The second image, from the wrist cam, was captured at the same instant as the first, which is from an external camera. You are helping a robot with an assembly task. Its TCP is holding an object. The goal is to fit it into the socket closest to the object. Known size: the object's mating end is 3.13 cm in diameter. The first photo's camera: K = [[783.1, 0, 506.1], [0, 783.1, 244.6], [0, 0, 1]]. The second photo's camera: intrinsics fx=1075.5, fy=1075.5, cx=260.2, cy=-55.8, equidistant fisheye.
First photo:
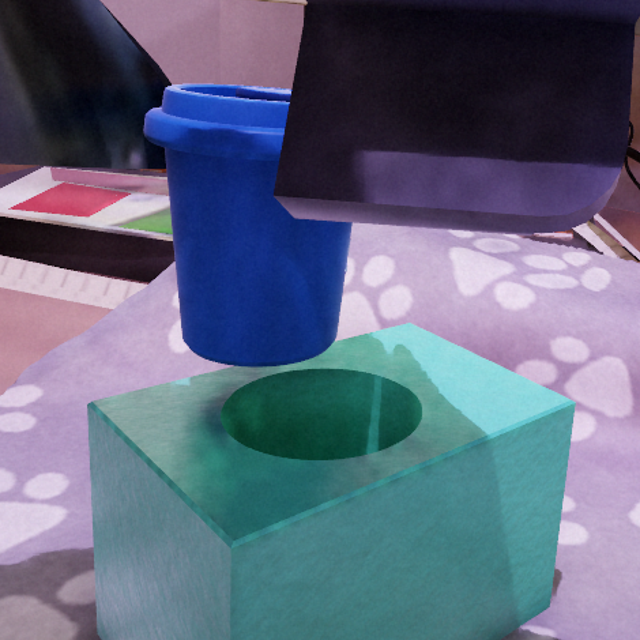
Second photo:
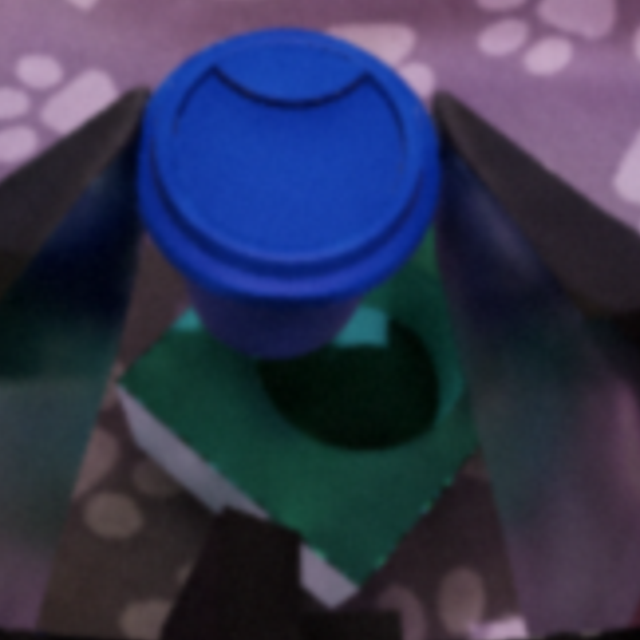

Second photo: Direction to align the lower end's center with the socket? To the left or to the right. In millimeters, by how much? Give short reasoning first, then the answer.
Lower end at [273, 279], socket at [362, 346]
Gap along the axis ≈ 7.9 mm
Pushed straight in, it lands at [272, 296]
Its miss has a component of 99.8 px to the left
Scale that way ≈ 6.28 px/mm
Offset = 99.8 / 6.28 = 15.9 mm
=> Right, 15.9 mm

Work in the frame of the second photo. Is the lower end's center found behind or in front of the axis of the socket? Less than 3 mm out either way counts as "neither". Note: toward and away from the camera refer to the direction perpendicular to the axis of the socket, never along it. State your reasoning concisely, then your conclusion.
The second photo: lower end at [273, 279], socket at [362, 346]
The first photo: lower end at [261, 340], socket at [324, 408]
Let g be the gap along the axis, d the offset away from the second photo's camera, and s the offset to the right in the second photo
s ≈ -15.9 mm
In the second photo it looks 5.1 mm out along the axis: 0.32 g + 0.94 d + 0.13 s = 5.1
In the first photo it looks 12.4 mm out along the axis: 0.89 g + 0.4 d - 0.21 s = 12.4
Solving: g = 8.0 mm, d = 4.9 mm
=> Behind
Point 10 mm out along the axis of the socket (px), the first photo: [326, 355]
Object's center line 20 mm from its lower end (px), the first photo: [264, 234]
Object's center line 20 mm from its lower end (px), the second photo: [280, 225]
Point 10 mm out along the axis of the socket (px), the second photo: [370, 326]
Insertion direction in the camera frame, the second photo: [-0.03, 0.63, 0.78]
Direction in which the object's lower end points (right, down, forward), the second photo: [-0.03, 0.64, 0.77]
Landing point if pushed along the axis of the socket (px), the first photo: [261, 379]
